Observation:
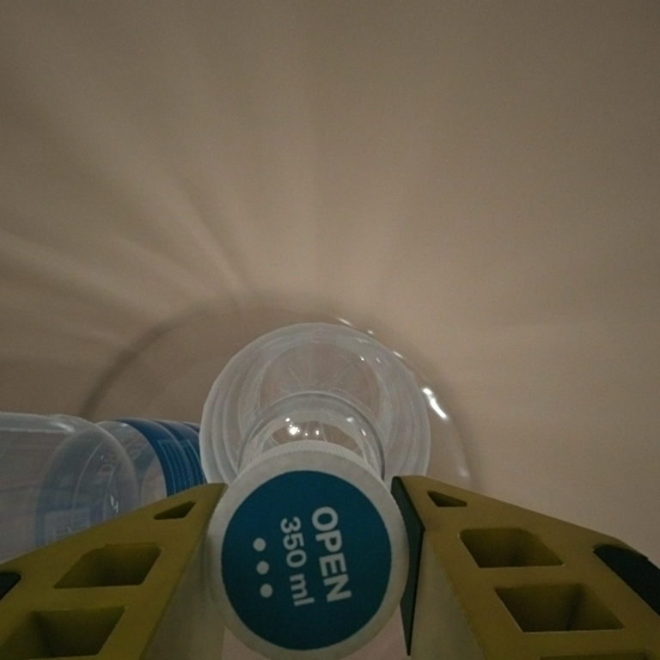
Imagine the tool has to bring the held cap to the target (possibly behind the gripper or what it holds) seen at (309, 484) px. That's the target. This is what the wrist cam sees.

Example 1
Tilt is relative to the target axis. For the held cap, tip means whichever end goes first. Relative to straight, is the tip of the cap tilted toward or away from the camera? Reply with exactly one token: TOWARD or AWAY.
AWAY
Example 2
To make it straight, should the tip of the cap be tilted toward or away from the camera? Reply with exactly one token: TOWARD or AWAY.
TOWARD
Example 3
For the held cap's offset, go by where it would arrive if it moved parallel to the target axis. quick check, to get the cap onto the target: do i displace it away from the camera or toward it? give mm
toward the camera, 7.0 mm
